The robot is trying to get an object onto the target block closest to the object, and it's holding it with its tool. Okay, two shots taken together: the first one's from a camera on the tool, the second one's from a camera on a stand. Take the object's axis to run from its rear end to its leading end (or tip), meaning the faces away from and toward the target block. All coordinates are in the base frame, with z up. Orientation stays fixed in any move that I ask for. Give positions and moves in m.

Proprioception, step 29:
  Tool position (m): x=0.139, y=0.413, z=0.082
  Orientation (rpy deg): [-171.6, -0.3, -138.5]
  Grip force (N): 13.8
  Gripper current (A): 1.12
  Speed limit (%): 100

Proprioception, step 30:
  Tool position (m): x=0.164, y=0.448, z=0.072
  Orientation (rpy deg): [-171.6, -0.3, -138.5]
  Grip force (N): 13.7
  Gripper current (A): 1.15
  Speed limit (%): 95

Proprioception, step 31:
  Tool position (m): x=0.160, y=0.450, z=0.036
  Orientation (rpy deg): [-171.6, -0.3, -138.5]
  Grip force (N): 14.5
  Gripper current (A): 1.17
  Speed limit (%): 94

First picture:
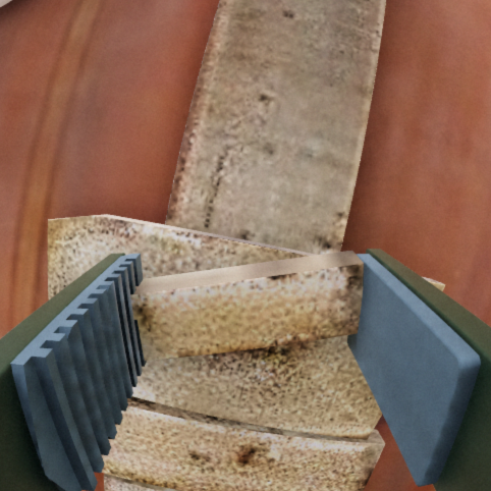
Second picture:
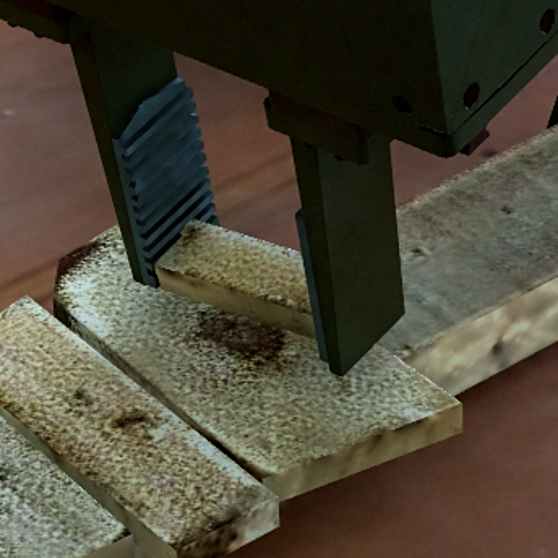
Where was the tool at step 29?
x=0.139, y=0.413, z=0.082
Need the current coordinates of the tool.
x=0.160, y=0.450, z=0.036
